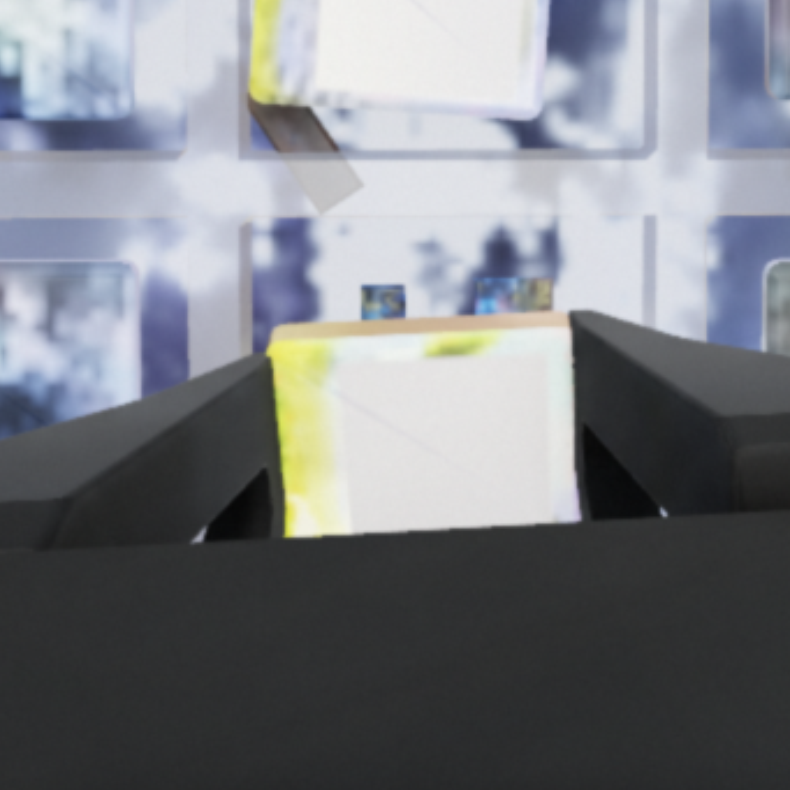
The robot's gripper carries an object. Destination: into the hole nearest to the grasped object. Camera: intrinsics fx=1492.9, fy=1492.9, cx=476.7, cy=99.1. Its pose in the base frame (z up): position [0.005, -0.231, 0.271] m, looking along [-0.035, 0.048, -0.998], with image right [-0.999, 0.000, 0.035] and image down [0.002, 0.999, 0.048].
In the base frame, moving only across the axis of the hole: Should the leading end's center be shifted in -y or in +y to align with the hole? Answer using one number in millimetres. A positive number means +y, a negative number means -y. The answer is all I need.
-4.0
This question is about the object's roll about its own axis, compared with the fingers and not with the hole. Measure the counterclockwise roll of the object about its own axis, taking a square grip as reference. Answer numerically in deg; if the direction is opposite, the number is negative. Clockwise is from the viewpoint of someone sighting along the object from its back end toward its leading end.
0
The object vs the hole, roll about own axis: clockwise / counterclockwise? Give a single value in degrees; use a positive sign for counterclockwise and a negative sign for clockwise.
3
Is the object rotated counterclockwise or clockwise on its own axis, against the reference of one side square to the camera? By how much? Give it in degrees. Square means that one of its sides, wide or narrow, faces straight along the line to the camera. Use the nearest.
counterclockwise, 3°
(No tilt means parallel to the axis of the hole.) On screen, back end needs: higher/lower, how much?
Higher, 16°
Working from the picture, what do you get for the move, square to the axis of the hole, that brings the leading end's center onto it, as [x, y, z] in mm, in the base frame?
[-2.4, -4.0, 0.0]
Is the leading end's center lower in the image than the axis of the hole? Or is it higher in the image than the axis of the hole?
lower
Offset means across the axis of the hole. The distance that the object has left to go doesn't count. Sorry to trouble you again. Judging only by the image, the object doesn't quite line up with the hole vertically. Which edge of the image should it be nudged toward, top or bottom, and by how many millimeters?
Top, 4.0 mm
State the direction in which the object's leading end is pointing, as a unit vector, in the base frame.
[0.00, -0.27, -0.96]
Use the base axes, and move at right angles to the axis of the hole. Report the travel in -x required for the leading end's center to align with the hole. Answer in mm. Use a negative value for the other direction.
2.4
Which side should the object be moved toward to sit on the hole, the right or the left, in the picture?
right
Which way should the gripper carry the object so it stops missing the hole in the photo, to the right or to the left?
It should carry it to the right.
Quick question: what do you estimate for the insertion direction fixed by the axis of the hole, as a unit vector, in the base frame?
[0.00, 0.00, -1.00]
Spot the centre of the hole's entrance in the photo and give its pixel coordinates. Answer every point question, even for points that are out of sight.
[449, 377]
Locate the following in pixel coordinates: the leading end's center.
[427, 423]
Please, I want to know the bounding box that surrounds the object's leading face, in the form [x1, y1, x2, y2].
[268, 306, 577, 533]
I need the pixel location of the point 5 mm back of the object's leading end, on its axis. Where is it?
[427, 447]
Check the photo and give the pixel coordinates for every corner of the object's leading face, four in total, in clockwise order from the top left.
[268, 321], [573, 306], [577, 519], [287, 533]
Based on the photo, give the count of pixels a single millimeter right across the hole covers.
9.0
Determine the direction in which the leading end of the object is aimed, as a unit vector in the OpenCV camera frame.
[-0.03, -0.32, 0.95]
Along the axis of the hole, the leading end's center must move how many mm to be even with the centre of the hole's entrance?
Unclear when looking along the axis: about 0 to 17 mm. A look from the side would settle it.
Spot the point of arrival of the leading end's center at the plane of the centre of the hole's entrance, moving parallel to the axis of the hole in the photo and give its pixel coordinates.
[427, 412]
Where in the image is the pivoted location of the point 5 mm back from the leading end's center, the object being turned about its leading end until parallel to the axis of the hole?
[427, 435]
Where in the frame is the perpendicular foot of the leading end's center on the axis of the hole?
[449, 386]
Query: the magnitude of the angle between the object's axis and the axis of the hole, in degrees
16°
